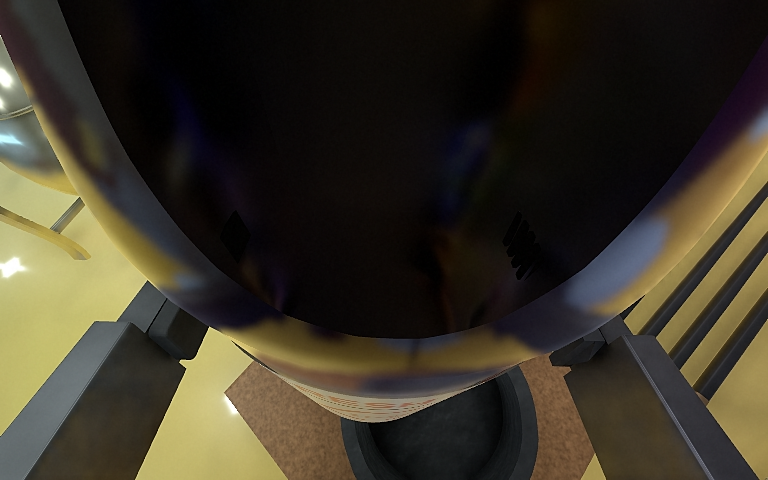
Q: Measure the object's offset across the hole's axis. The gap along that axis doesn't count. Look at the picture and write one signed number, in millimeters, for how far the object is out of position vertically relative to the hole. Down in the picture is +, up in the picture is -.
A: -33.3 mm

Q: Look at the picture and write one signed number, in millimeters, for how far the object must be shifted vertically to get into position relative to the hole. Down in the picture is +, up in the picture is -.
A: +33.3 mm

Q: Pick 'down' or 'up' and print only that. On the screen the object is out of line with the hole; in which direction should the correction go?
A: down

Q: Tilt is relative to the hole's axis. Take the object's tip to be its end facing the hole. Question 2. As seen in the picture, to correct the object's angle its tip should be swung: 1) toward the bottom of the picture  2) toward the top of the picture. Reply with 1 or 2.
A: 2

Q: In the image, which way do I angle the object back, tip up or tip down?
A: Tip up

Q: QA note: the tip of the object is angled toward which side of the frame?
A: Left

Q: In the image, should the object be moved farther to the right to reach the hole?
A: Yes
